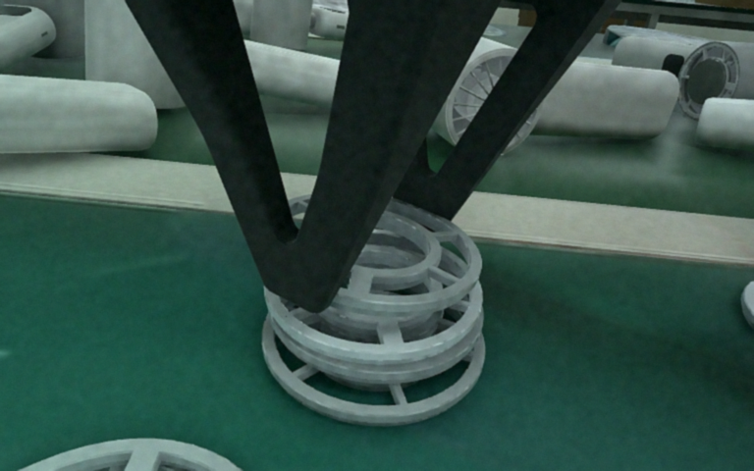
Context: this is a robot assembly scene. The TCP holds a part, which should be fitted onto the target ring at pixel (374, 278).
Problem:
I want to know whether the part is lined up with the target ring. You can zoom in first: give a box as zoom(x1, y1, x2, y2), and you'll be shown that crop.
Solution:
zoom(90, 11, 550, 471)
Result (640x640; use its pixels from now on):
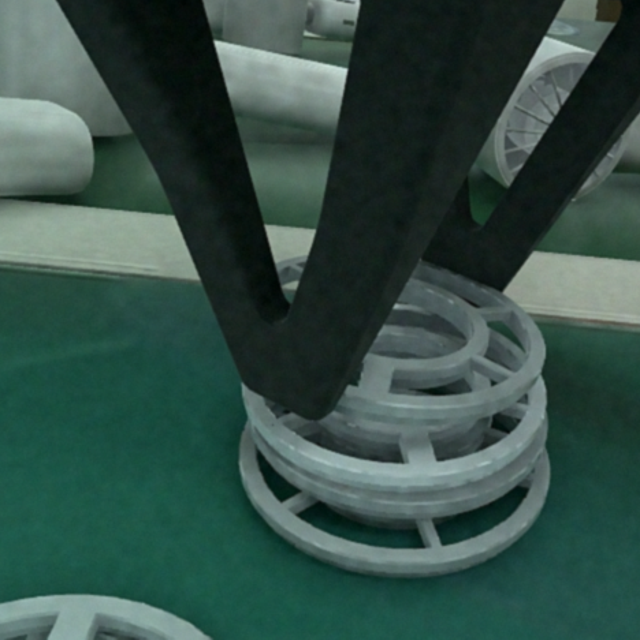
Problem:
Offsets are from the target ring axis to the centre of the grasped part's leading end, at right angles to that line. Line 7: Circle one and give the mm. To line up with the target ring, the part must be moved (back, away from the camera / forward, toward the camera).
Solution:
Forward, toward the camera, 1 mm
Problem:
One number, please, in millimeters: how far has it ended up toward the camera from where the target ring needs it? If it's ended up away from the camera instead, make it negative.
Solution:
-1 mm
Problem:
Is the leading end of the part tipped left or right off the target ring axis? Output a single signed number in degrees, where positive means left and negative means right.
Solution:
5
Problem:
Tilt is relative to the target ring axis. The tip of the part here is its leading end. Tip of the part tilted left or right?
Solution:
Left
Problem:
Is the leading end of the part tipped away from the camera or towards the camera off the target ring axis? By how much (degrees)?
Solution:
Towards, 1 degree
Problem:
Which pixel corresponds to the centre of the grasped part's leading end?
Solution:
(388, 337)
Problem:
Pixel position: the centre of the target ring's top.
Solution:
(395, 371)
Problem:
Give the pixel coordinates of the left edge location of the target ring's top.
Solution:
(244, 358)
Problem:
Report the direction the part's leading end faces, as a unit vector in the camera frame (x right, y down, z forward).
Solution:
[-0.16, 0.87, 0.46]
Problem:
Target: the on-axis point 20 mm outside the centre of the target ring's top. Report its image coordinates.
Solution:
(405, 268)
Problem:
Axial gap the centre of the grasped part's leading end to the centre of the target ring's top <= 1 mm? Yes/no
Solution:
No
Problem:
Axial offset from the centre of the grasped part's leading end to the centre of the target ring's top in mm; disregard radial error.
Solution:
6 mm
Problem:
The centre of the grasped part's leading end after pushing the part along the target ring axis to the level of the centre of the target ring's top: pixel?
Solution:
(386, 366)
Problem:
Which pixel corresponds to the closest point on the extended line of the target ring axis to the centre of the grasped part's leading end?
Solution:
(398, 342)
